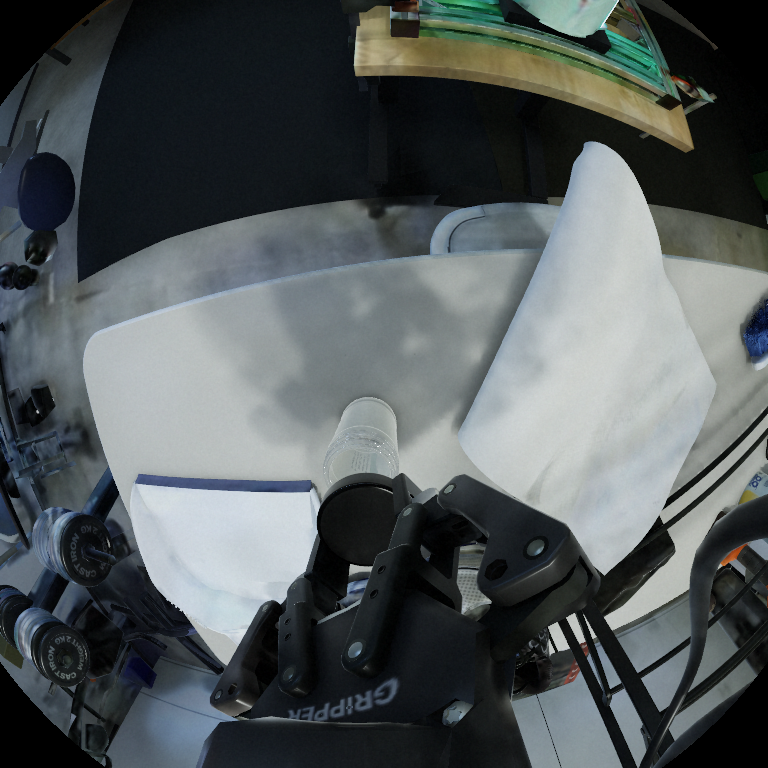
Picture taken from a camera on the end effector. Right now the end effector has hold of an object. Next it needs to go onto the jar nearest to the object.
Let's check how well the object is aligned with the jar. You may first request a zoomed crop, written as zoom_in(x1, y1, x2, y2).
zoom_in(280, 430, 470, 620)
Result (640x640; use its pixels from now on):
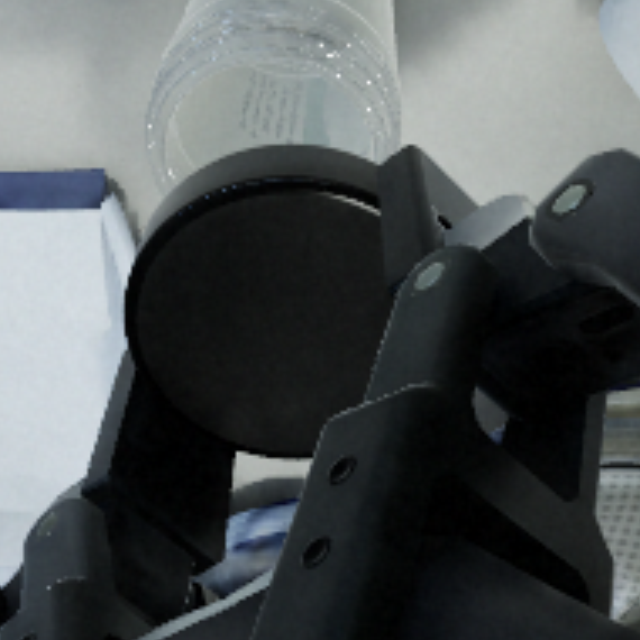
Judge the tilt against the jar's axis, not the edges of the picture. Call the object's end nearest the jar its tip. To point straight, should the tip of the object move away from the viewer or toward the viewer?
toward
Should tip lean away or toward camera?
toward
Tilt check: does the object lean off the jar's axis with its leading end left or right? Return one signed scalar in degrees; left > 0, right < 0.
+1
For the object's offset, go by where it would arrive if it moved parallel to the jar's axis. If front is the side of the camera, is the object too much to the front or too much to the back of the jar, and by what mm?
Too much to the back, 6.9 mm.
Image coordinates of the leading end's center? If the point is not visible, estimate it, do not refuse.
[294, 289]
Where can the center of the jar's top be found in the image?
[268, 161]
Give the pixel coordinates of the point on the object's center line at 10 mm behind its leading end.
[293, 321]
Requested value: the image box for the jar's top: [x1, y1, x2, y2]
[147, 48, 392, 263]
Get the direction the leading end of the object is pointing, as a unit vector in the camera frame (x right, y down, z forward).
[-0.02, -0.11, 0.99]
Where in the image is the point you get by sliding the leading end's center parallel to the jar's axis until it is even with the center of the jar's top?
[303, 200]
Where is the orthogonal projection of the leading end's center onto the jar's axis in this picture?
[254, 246]
